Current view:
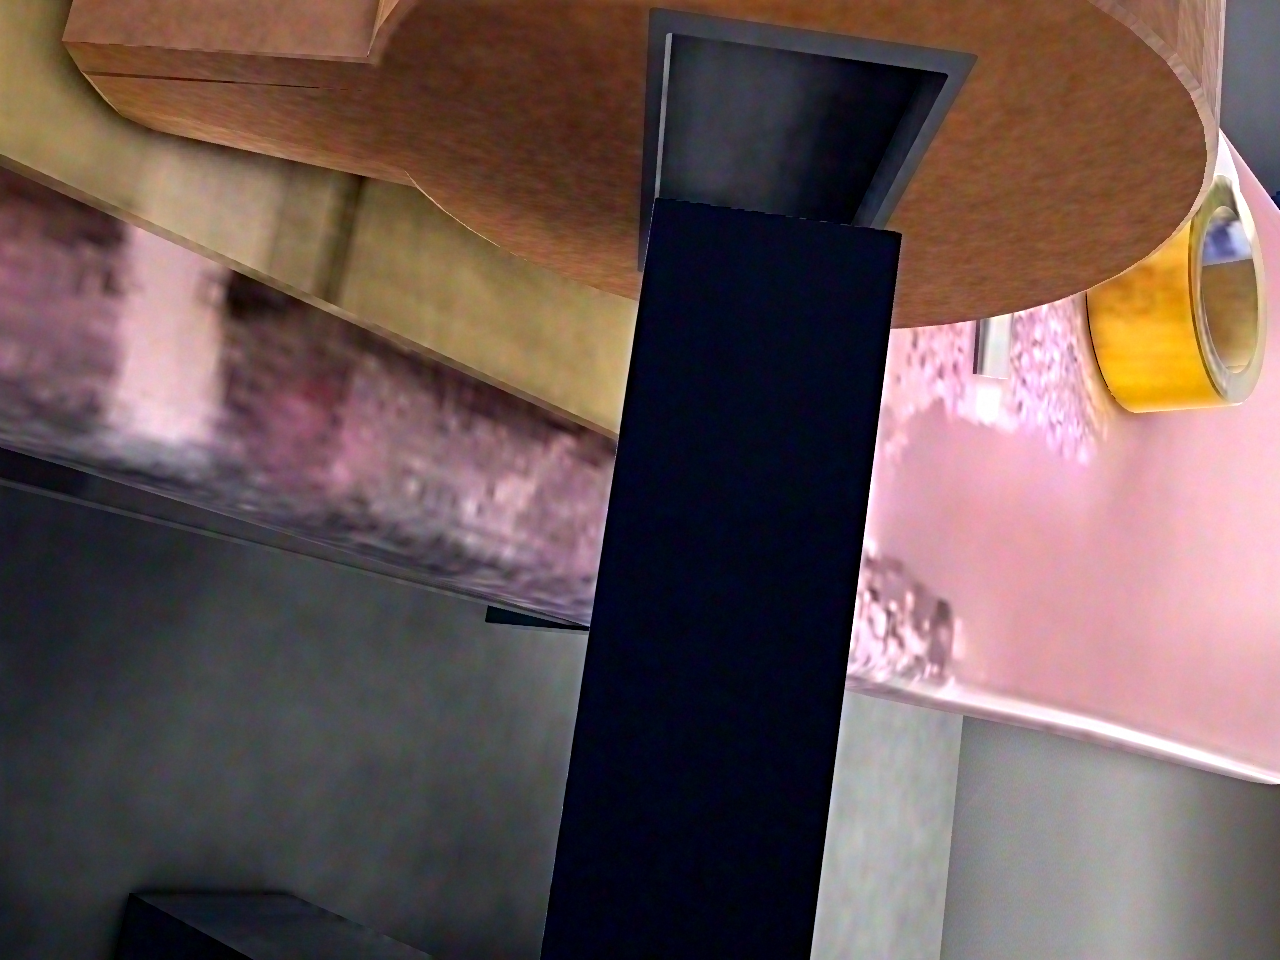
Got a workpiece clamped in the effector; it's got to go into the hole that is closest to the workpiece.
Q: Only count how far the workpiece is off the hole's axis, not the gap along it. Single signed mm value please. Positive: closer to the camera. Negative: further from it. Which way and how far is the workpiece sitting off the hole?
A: -6
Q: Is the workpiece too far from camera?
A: Yes
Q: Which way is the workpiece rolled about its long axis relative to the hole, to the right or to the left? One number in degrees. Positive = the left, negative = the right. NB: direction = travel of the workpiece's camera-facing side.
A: -0.2
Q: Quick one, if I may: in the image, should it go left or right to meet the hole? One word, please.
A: right
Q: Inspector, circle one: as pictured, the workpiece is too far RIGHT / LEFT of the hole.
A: Left
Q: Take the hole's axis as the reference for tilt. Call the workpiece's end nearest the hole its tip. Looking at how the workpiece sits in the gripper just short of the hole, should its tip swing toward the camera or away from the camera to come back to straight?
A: Its tip should swing 5.6° away from the camera.
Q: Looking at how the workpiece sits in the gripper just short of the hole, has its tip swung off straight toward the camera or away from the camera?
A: Its tip has swung 5.6° toward the camera.
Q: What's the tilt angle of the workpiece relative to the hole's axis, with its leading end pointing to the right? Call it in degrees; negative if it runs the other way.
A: 0.2
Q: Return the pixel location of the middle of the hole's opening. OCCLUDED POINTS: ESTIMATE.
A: x=768, y=188
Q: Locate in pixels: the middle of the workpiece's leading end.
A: x=750, y=288
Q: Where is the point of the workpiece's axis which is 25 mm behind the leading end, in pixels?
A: x=729, y=432
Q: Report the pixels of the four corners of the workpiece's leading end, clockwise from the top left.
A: x=654, y=194, x=903, y=230, x=814, y=351, x=646, y=327
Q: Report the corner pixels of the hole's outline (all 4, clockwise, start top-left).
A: x=666, y=32, x=949, y=73, x=836, y=291, x=649, y=263
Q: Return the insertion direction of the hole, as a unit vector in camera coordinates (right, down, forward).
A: [0.15, -0.97, 0.20]
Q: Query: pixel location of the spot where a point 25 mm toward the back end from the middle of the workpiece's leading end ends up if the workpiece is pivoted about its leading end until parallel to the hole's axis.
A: x=730, y=429
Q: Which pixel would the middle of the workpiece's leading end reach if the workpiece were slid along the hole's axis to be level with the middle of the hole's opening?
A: x=761, y=204
